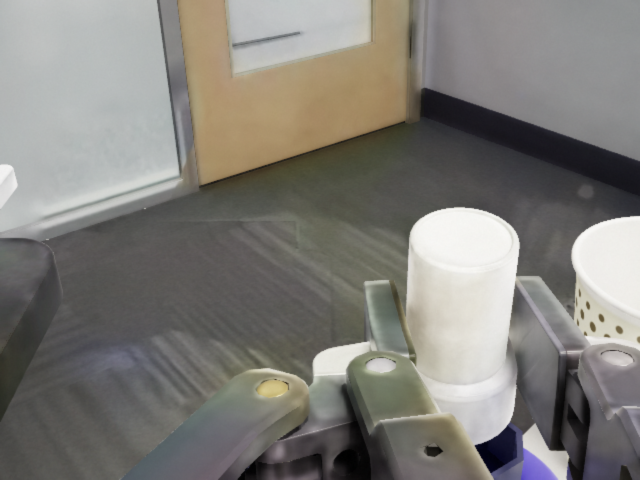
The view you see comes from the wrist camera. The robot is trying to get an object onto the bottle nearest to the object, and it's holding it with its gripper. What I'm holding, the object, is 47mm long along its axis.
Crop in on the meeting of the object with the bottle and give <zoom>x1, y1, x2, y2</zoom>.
<zoom>250, 90, 640, 480</zoom>
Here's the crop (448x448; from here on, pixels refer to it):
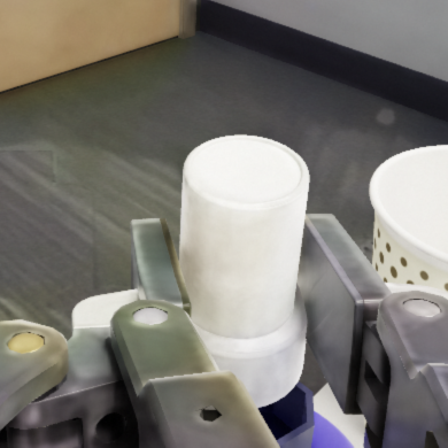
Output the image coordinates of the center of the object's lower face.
(230, 353)
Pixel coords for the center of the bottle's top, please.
(256, 401)
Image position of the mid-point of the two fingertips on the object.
(228, 259)
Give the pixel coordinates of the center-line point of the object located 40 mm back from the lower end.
(243, 199)
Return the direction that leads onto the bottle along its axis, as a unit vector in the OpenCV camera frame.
[0.03, 0.87, 0.49]
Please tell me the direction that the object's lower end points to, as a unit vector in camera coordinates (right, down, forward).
[0.04, 0.80, 0.59]
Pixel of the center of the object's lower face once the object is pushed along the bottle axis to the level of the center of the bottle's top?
(228, 369)
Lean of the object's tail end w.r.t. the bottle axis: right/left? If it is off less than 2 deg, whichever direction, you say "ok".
ok
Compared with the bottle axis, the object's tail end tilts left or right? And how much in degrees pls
Right, 1 deg
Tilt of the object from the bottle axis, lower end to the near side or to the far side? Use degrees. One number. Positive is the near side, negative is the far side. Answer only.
-7
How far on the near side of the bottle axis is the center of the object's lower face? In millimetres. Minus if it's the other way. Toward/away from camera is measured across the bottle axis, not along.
-8.0
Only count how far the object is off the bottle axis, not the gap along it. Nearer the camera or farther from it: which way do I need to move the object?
Nearer the camera.
